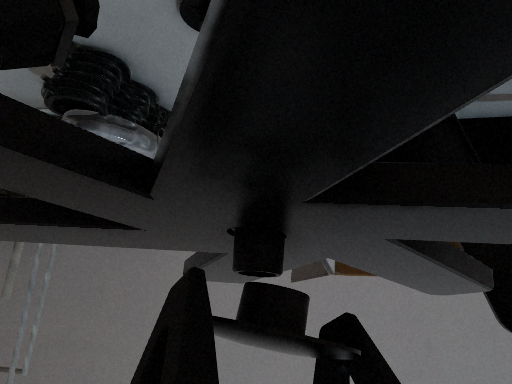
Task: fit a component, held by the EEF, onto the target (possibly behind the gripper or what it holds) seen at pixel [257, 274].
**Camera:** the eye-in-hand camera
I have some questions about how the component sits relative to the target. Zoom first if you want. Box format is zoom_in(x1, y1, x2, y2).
zoom_in(190, 214, 360, 384)
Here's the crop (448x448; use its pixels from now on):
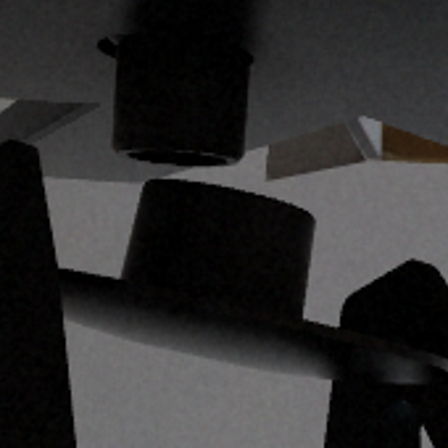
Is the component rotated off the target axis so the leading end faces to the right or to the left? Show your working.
Leading end at (229, 200)
10 mm back along its center line: (211, 293)
If it were straight, that would be at (223, 295)
The difference has a component of 12.5 px to the left
At about 9.4 px/mm, that's 12.5 / 9.4 = 1.3 mm
Its tail end leans asin(1.3 / 10) = 7° that way, so its leading end points to the right
Answer: Right
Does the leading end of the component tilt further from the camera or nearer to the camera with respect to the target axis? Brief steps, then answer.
If it were straight, the component would be seen about 85° from end-on
It's seen about 82° from end-on
Its tail end leans 85 - 82 = 3° nearer to the camera, so its leading end points further from the camera
Answer: Further
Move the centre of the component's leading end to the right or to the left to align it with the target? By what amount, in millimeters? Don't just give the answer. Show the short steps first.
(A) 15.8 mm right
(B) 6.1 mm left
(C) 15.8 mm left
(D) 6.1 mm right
Leading end at (229, 200), target at (176, 158)
Gap along the axis ≈ 4.4 mm
Pushed straight on, it lands at (232, 159)
Its miss has a component of 55.0 px to the right
Scale that way ≈ 8.98 px/mm
Offset = 55.0 / 8.98 = 6.1 mm
Answer: B
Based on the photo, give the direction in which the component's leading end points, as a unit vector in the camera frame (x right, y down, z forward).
[0.21, -0.92, 0.32]
